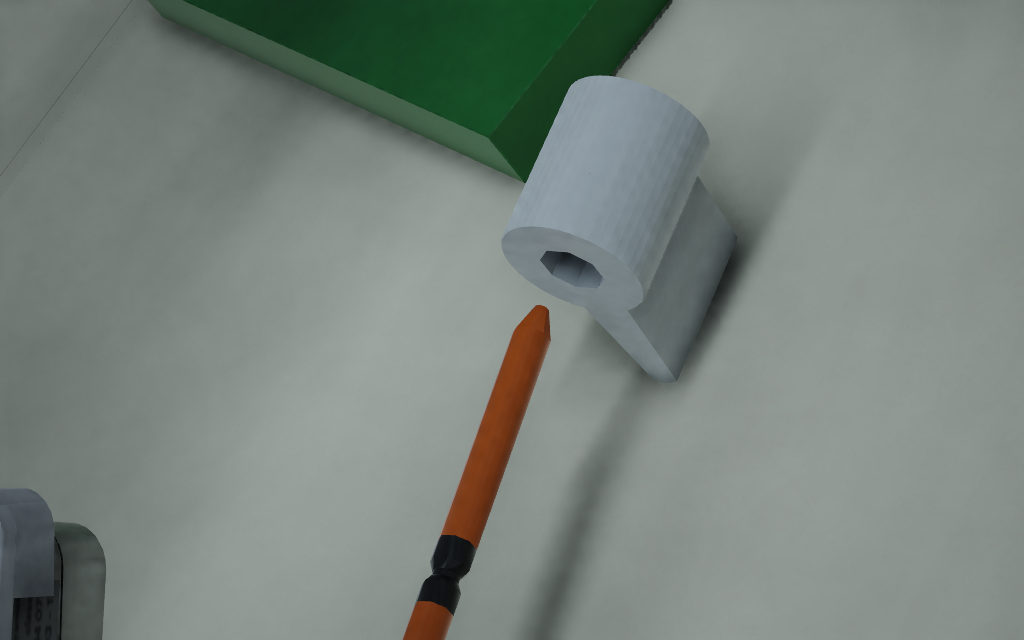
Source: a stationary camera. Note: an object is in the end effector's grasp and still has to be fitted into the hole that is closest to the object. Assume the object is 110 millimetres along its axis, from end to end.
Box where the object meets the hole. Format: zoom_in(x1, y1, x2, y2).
zoom_in(450, 190, 730, 470)
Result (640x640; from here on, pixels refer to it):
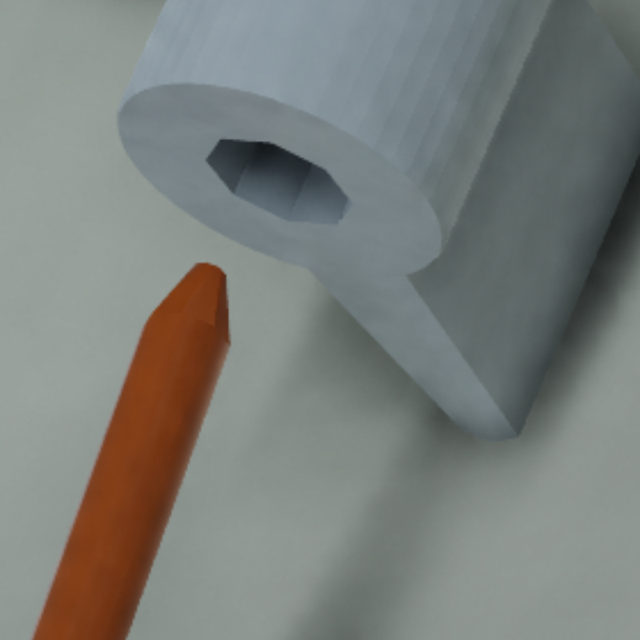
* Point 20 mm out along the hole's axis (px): [182, 399]
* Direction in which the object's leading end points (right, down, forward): [0.30, -0.82, 0.48]

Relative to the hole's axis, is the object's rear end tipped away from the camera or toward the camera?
Toward

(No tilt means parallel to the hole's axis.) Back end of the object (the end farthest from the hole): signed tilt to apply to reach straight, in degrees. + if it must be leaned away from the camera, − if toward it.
5°
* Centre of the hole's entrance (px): [279, 182]
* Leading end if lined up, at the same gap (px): [227, 297]

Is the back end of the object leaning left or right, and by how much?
Right, 4°

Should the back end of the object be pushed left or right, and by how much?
Left, 4°
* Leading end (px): [209, 271]
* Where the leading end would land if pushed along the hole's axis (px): [261, 155]
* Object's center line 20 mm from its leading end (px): [131, 490]
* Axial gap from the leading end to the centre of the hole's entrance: 10.7 mm

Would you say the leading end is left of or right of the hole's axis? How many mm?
Left, 2.1 mm

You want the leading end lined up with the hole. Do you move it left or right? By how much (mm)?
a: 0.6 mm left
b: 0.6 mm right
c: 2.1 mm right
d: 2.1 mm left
c

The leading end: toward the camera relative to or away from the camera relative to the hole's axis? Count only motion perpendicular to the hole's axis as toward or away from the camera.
Toward

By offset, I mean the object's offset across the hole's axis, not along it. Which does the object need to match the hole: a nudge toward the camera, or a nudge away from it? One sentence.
It needs a nudge away from the camera.
